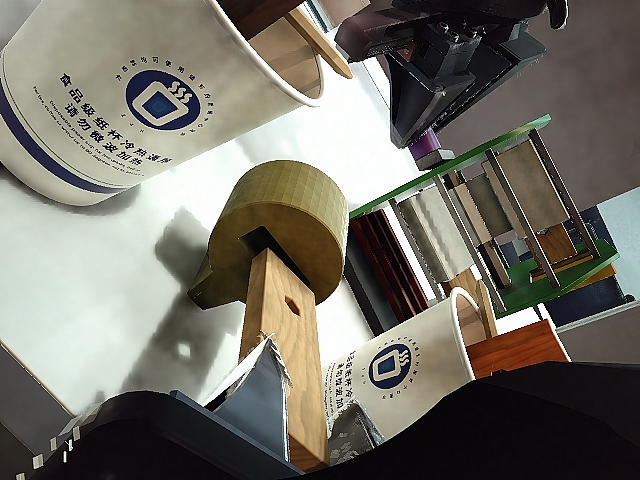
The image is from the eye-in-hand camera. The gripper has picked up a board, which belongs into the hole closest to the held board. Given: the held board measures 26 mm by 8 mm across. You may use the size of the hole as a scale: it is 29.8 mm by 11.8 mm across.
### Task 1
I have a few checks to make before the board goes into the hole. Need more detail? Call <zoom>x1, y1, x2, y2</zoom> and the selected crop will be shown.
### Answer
<zoom>170, 210, 400, 440</zoom>
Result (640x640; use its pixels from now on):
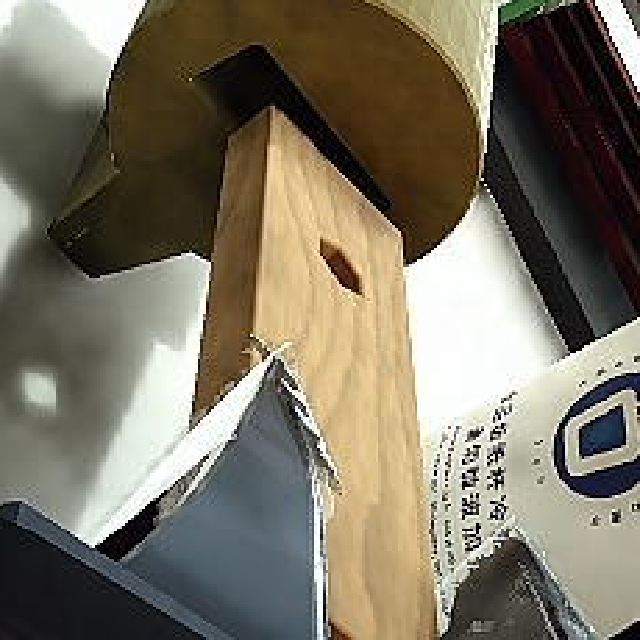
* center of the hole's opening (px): [292, 145]
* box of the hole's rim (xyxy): [185, 41, 394, 240]
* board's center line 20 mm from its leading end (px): [315, 267]
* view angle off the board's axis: 28°
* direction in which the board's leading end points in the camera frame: [-0.06, -0.41, 0.91]
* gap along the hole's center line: 1.5 mm
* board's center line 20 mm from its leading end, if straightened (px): [290, 289]
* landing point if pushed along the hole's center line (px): [318, 180]
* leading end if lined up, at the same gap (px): [290, 152]
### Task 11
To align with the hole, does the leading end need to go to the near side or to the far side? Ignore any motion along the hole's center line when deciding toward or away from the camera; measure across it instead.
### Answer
near side
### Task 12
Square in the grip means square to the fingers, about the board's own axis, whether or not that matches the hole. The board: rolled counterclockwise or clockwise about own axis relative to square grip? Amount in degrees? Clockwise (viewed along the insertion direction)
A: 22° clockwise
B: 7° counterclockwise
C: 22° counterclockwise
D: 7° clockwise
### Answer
D
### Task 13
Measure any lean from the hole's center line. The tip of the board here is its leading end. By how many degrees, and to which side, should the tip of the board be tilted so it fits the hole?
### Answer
6° to the right
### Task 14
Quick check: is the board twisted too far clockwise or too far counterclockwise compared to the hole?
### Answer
counterclockwise
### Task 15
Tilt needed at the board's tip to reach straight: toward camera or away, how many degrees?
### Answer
Toward, 12°
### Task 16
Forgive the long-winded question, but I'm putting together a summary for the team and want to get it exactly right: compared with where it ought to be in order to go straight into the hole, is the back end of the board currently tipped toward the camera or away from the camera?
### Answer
Toward
